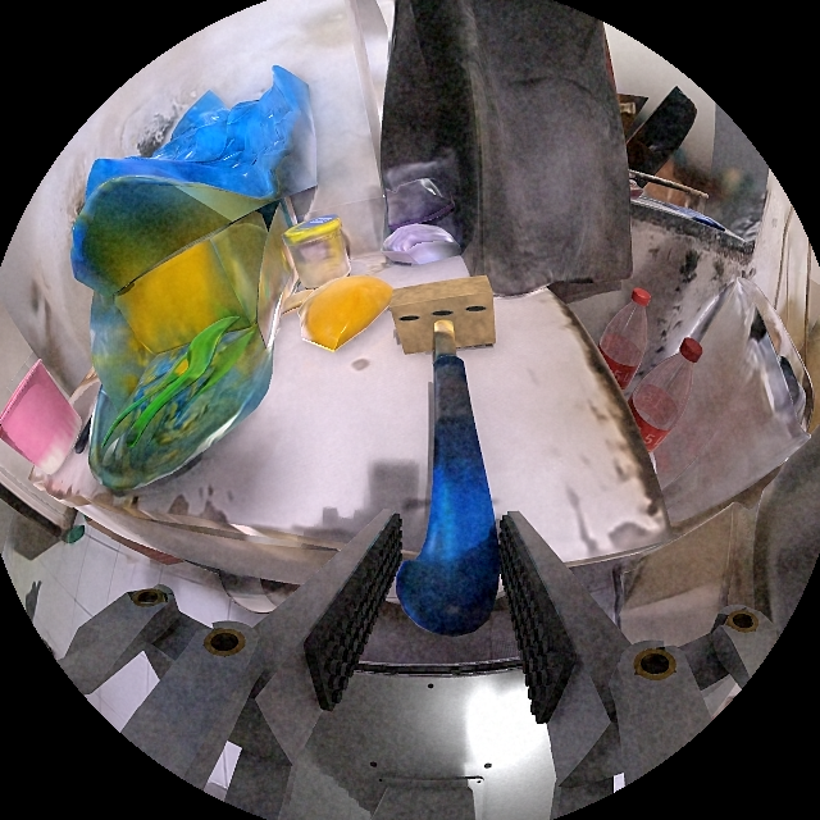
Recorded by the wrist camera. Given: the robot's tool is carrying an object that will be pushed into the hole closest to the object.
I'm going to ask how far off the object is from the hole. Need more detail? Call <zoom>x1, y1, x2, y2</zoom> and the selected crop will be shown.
<zoom>400, 240, 530, 370</zoom>
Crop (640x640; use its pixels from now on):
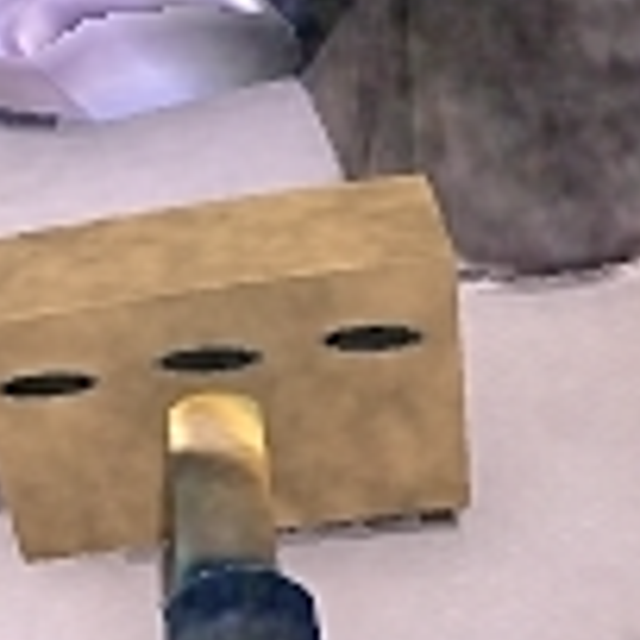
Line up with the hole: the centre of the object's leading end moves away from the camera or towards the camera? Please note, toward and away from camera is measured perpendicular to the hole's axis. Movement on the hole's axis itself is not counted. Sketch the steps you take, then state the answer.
Leading end at (213, 394), hole at (208, 360)
Gap along the axis ≈ 2.4 mm
Pushed straight in, it lands at (213, 385)
Its miss has a component of 25.9 px away from the camera
Scale that way ≈ 5.62 px/mm
Offset = 25.9 / 5.62 = 4.6 mm
Answer: towards
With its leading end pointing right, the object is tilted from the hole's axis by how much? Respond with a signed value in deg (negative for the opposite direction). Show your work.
Leading end at (213, 394)
50 mm back along its center line: (232, 601)
If it were straight, that would be at (227, 618)
The difference has a component of 5.9 px right
At about 8.2 px/mm, that's 5.9 / 8.2 = 0.7 mm
Its tail end leans asin(0.7 / 50) = 1° that way, so its leading end points left
Answer: -1
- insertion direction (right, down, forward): [0.05, -0.77, 0.64]
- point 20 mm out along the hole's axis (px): (213, 436)
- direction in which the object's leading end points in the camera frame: [0.04, -0.73, 0.68]
